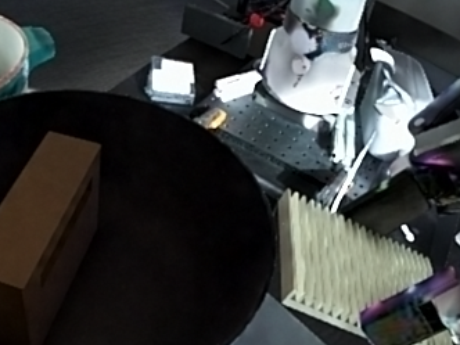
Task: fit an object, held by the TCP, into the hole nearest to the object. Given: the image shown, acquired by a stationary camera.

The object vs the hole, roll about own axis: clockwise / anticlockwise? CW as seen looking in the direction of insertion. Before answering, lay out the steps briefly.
Across its leading end, its midline runs from [280, 247] to [291, 232]
Matched to the hole, that would run from [280, 245] to [291, 233]
So it's rolled about 10° clockwise
Answer: clockwise

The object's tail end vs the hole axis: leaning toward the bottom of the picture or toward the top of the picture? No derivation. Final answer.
down

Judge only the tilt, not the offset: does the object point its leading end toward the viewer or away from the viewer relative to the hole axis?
toward

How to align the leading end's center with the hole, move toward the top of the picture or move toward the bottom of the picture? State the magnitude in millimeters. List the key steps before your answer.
Leading end at [285, 239], hole at [68, 229]
Gap along the axis ≈ 86.2 mm
Pushed straight in, it lands at [66, 177]
Its miss has a component of 49.9 px toward the top of the picture
Scale that way ≈ 2.45 px/mm
Offset = 49.9 / 2.45 = 20.4 mm
Answer: down, 20.4 mm
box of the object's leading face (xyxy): [277, 187, 294, 303]
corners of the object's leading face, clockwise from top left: [287, 187], [294, 288], [281, 303], [277, 201]
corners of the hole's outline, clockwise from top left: [92, 176], [91, 191], [41, 289], [40, 275]
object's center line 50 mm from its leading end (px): [388, 286]
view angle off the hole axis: 76°
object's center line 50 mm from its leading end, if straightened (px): [405, 276]
